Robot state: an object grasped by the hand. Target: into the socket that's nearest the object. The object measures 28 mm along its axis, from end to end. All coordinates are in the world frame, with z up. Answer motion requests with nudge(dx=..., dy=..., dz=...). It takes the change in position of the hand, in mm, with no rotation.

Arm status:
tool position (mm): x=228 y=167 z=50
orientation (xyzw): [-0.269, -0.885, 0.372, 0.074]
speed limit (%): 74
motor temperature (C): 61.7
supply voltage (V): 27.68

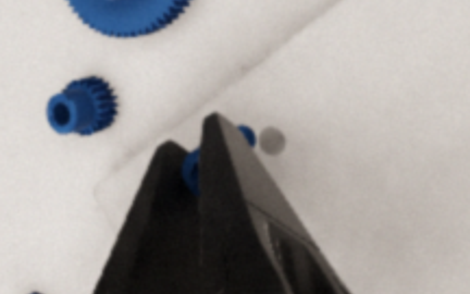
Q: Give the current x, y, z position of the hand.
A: x=228 y=167 z=50
